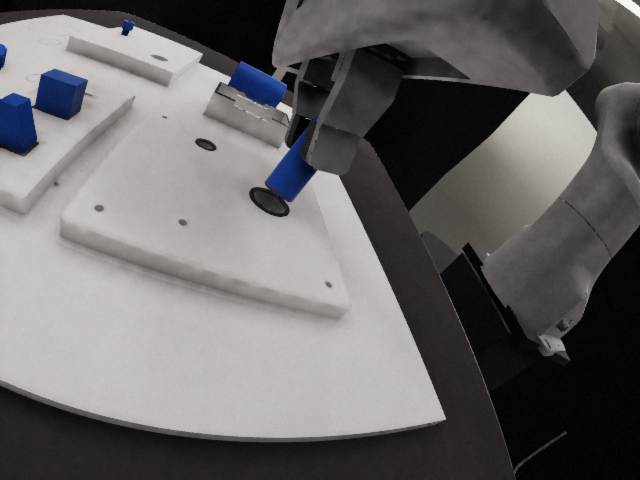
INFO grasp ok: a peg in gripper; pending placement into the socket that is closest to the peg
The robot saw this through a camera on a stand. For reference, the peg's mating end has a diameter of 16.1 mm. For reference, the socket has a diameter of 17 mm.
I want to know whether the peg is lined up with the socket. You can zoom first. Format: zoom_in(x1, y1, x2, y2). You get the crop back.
zoom_in(220, 140, 330, 250)
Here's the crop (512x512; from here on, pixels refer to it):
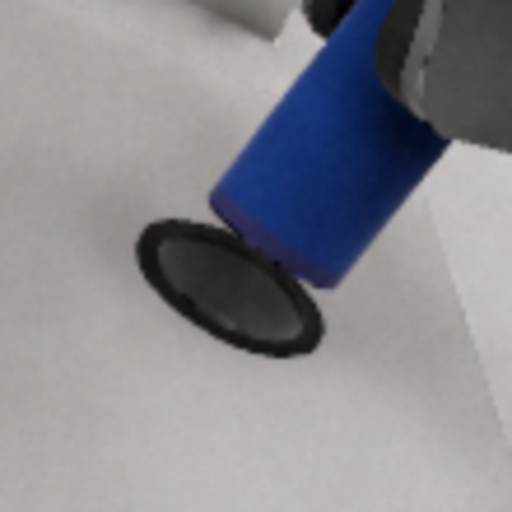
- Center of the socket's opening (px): (232, 285)
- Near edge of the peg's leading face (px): (264, 258)
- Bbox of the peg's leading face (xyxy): [204, 197, 333, 294]
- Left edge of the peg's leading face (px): (204, 198)
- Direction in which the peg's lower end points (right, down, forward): [-0.62, 0.76, 0.19]
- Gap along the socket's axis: 7.0 mm
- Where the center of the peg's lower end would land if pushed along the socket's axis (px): (236, 297)
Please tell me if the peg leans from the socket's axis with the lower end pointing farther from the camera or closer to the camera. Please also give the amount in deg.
Closer, 17 deg
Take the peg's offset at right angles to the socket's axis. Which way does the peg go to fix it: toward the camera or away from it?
Away from the camera, 1.8 mm.
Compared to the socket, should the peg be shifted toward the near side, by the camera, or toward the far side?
Toward the far side, 1.8 mm.
